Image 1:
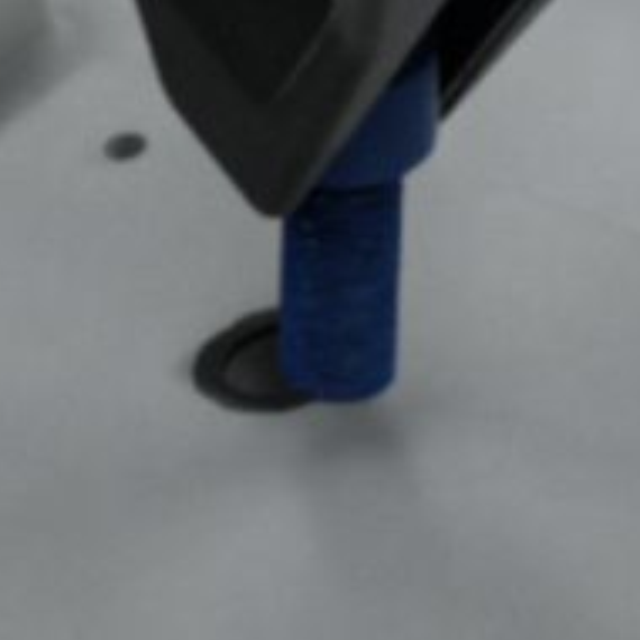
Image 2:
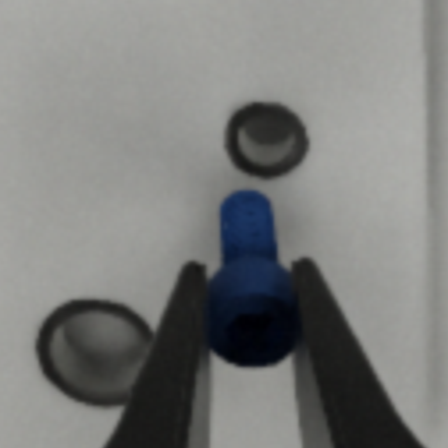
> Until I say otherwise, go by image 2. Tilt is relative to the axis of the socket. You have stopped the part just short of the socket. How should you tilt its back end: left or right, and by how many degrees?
Left, 6°
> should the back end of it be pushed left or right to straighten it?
left
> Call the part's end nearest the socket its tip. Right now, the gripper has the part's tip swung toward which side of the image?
Left
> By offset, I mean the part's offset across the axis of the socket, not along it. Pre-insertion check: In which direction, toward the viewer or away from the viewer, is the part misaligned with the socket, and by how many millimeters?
Away from the viewer, 10.0 mm
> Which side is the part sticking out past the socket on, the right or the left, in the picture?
left
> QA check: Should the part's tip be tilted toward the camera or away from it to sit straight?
The tip should be tilted 8° away from the camera.
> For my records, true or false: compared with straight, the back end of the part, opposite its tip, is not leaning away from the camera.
False
